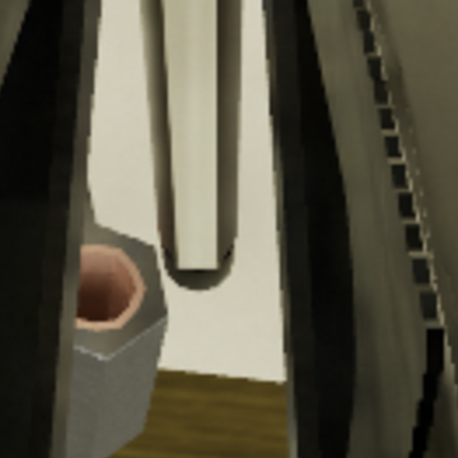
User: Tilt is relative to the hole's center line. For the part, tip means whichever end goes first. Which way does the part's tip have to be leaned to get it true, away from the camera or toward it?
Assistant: Toward
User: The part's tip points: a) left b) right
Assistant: b
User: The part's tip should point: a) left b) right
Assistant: a
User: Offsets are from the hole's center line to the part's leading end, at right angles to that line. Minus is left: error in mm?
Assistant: 10.0 mm
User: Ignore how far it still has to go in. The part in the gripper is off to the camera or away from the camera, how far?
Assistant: Away from the camera, 4.3 mm.
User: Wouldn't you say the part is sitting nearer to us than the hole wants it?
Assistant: No
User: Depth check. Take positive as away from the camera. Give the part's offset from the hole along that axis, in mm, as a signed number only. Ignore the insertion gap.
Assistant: +4.3
